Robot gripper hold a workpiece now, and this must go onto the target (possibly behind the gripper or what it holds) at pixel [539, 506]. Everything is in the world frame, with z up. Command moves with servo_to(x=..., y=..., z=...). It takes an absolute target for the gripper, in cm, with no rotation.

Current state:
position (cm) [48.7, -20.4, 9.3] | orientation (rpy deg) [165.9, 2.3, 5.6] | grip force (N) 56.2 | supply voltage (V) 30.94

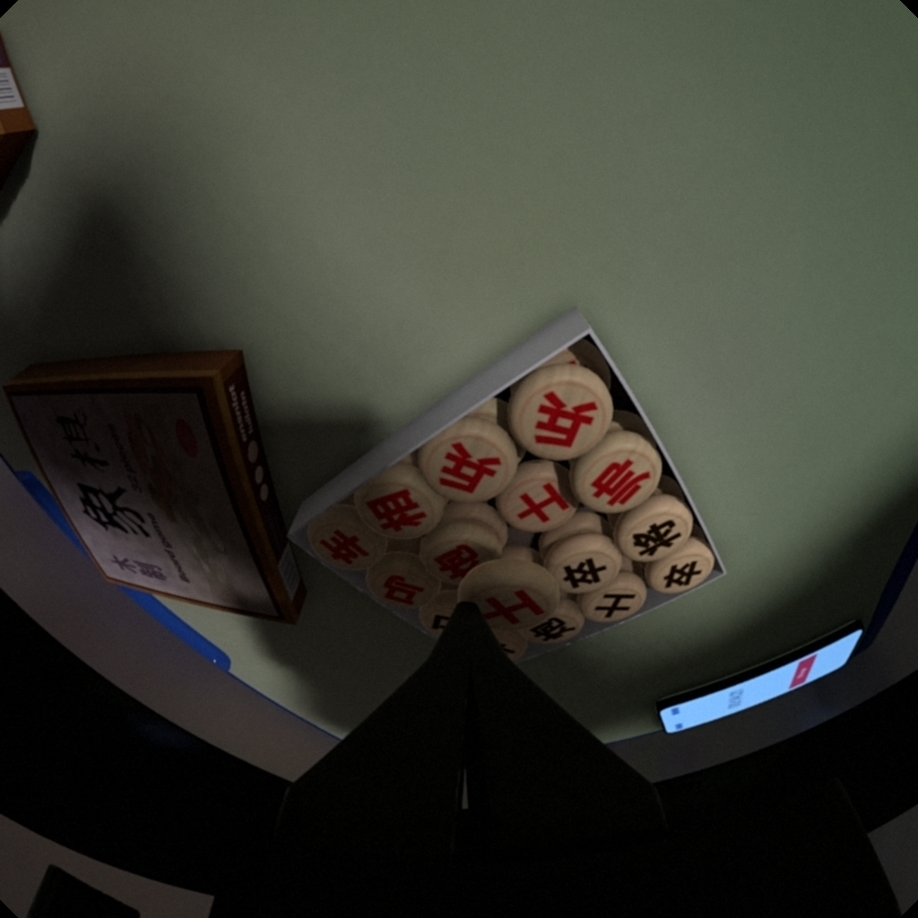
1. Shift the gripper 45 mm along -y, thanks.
servo_to(x=48.7, y=-24.9, z=9.3)

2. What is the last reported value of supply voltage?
30.94 V

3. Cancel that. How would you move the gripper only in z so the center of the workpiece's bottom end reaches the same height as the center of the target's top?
servo_to(x=48.7, y=-20.4, z=6.7)
